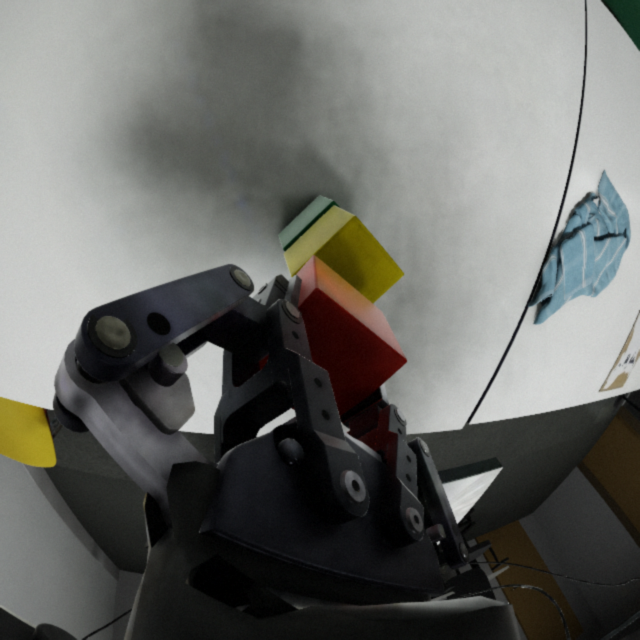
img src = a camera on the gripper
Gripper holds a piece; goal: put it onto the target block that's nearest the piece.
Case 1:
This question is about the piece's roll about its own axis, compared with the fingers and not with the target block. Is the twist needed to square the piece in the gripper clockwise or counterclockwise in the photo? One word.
clockwise
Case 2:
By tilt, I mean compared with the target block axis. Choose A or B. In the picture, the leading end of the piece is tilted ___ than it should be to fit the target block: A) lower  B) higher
A
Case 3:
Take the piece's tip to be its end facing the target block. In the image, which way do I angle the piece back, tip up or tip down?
Tip up
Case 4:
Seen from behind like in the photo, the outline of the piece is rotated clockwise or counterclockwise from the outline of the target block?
counterclockwise
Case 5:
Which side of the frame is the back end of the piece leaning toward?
Left
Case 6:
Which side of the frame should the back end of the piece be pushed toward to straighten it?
Right
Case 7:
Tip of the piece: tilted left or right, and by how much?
Right by 9.0°
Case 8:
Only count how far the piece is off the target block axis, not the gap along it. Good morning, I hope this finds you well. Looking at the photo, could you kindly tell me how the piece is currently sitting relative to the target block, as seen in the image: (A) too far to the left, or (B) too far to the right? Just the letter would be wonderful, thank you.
A
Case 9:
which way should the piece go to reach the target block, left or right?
right
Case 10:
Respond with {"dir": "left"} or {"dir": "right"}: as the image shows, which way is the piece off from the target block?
{"dir": "left"}
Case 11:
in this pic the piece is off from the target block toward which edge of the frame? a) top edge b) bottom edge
b
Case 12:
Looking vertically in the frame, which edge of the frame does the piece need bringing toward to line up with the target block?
The top edge
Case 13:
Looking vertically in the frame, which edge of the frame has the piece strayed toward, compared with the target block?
The bottom edge
